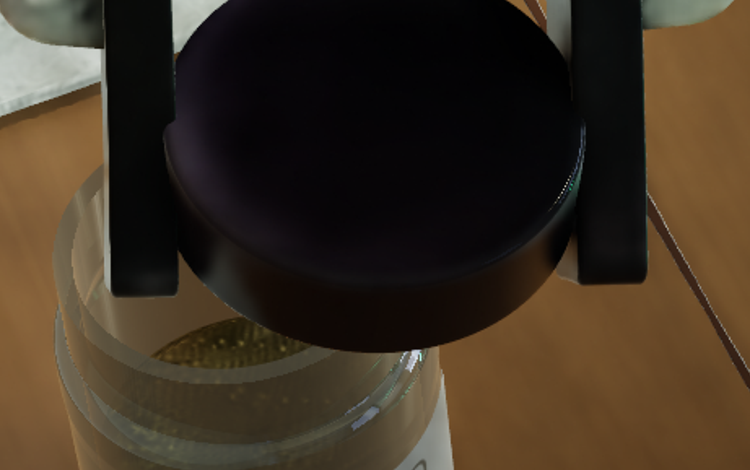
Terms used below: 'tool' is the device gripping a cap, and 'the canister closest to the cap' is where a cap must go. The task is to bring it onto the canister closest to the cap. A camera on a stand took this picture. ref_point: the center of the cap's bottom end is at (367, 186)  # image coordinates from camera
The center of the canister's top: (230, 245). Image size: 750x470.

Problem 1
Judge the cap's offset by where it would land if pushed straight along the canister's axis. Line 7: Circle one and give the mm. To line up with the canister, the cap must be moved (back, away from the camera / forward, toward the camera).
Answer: Forward, toward the camera, 0.9 mm
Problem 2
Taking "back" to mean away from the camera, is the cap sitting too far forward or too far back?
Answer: too far back
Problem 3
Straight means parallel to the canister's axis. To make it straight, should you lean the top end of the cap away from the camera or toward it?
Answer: away
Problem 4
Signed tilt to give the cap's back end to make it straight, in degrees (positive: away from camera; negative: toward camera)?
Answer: +5°
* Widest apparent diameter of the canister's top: 359 px
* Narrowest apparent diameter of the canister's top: 265 px
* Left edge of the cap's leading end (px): (160, 199)
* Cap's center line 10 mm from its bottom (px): (372, 127)
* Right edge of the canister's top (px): (410, 220)
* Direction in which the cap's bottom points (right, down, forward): [0.02, 0.63, 0.77]
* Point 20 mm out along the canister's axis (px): (210, 118)
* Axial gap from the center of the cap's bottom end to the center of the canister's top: 0.0053 m
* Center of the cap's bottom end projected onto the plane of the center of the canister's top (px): (371, 219)
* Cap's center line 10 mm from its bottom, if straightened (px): (360, 122)
